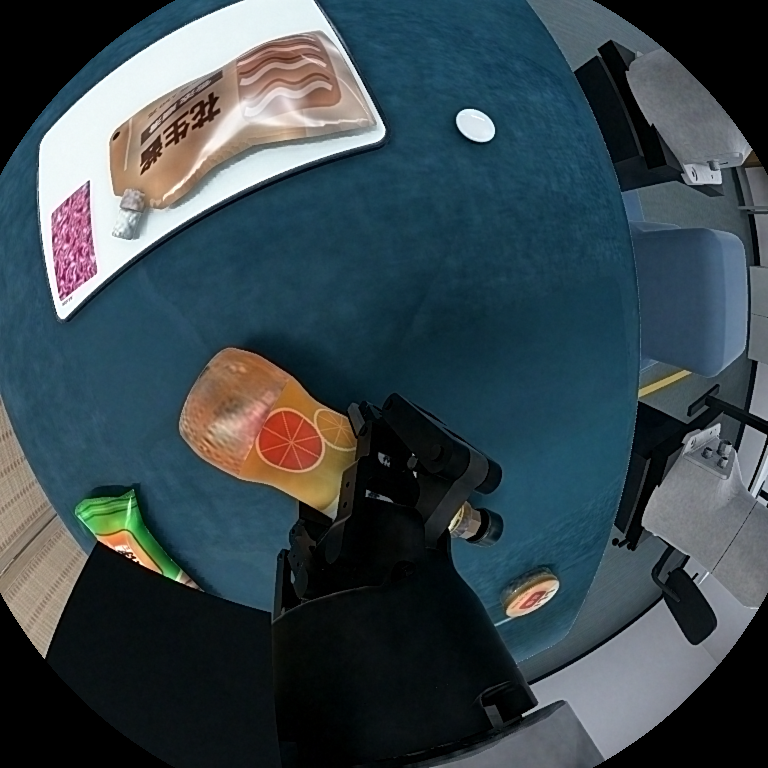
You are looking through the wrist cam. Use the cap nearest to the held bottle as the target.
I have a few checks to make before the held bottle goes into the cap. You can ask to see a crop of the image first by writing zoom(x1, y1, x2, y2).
zoom(410, 470, 510, 570)
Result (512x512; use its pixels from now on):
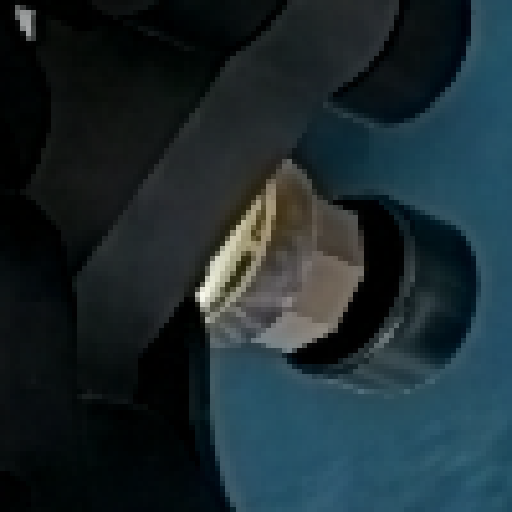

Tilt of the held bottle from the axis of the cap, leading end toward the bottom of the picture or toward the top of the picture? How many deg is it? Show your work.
Leading end at (305, 275)
10 mm back along its center line: (258, 257)
If it were straight, that would be at (258, 257)
The difference has a component of 0.1 px toward the top of the picture
At about 6.82 px/mm, that's 0.1 / 6.82 = 0.0 mm
Its rear end leans asin(0.0 / 10) = 0° that way
Final answer: 0°

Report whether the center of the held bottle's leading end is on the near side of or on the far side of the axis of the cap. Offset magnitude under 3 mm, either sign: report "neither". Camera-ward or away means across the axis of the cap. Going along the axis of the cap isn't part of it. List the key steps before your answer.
Leading end at (305, 275), cap at (336, 281)
Gap along the axis ≈ 4.7 mm
Pushed straight in, it lands at (326, 282)
Its miss has a component of 8.6 px to the far side
Scale that way ≈ 4.43 px/mm
Offset = 8.6 / 4.43 = 1.9 mm
Final answer: neither

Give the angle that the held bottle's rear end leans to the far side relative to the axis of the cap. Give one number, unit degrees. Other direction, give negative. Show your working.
Leading end at (305, 275)
10 mm back along its center line: (258, 257)
If it were straight, that would be at (258, 257)
The difference has a component of 0.0 px to the near side
At about 4.36 px/mm, that's 0.0 / 4.36 = 0.0 mm
Its rear end leans asin(0.0 / 10) = 0° that way
Final answer: 0

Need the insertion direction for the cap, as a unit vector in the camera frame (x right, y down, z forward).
[0.83, 0.50, 0.26]
